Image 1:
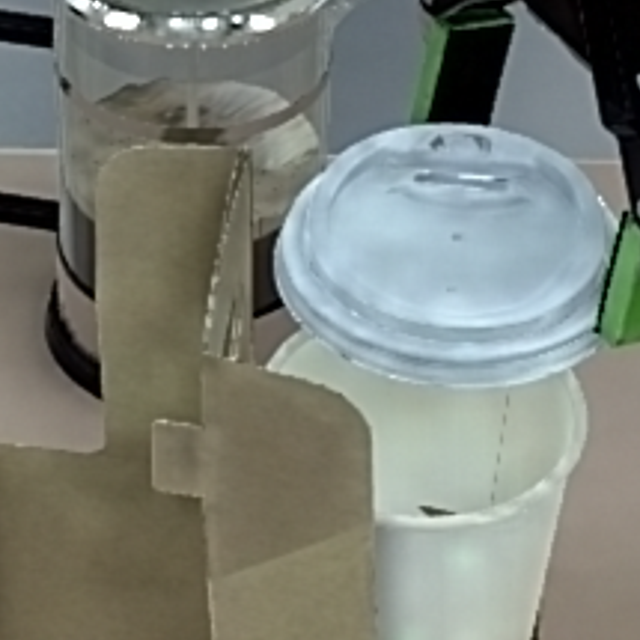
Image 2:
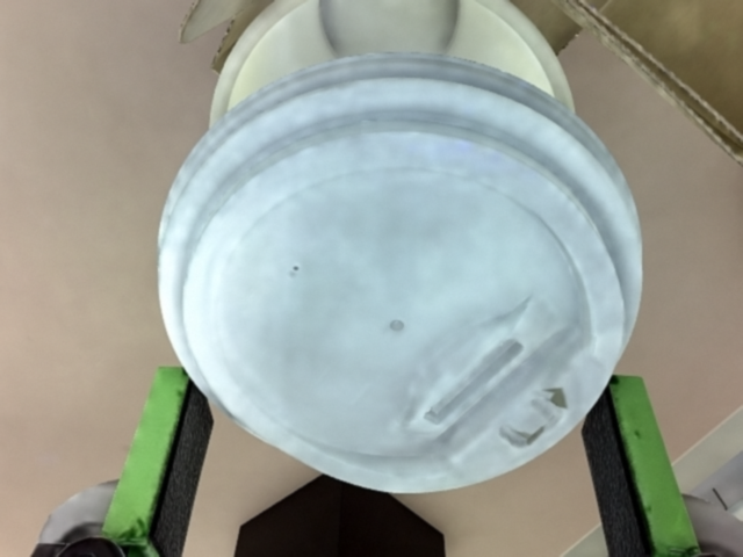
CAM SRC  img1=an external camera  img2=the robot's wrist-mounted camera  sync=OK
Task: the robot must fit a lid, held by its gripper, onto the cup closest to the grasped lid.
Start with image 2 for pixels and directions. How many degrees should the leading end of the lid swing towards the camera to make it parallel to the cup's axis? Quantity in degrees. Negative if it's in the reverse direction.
-0.3
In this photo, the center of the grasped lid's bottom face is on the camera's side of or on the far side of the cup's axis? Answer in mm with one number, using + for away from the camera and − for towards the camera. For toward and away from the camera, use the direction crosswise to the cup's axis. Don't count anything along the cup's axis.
8
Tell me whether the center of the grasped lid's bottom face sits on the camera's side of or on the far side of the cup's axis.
far side
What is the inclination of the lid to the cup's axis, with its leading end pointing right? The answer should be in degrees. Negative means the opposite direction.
0.7
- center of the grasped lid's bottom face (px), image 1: [453, 268]
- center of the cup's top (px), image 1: [419, 404]
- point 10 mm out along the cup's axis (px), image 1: [421, 376]
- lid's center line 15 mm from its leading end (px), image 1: [457, 223]
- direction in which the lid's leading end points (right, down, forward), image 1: [-0.02, 0.77, 0.64]
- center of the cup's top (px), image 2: [393, 161]
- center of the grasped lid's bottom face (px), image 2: [396, 292]
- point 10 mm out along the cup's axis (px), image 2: [393, 179]
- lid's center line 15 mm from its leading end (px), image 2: [396, 341]
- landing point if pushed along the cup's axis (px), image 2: [393, 190]
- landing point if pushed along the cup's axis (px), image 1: [444, 395]
